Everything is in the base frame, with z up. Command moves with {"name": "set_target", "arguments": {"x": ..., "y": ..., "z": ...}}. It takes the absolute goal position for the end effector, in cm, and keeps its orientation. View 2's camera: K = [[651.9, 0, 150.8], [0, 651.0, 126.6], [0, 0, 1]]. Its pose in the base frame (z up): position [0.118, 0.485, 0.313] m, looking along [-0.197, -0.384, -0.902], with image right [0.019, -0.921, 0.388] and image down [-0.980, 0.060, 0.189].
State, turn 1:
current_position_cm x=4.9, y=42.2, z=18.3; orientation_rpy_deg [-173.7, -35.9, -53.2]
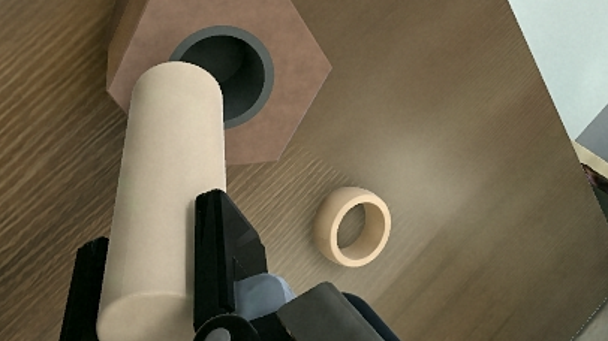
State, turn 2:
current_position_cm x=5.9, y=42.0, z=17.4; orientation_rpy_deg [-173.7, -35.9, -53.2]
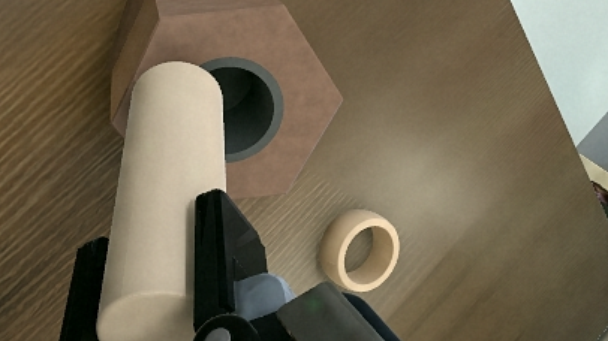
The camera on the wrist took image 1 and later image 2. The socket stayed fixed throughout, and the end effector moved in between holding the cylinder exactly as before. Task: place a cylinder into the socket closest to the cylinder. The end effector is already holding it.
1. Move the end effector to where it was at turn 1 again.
{"name": "set_target", "arguments": {"x": 4.9, "y": 42.2, "z": 18.3}}

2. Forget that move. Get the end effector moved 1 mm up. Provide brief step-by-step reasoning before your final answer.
Now at x=5.9, y=42.0, z=17.4
Move by x=0.0, y=0.0, z=0.1
x: 5.9 + 0.0 = 5.9
y: 42.0 + 0.0 = 42.0
z: 17.4 + 0.1 = 17.5
=> {"name": "set_target", "arguments": {"x": 5.9, "y": 42.0, "z": 17.5}}
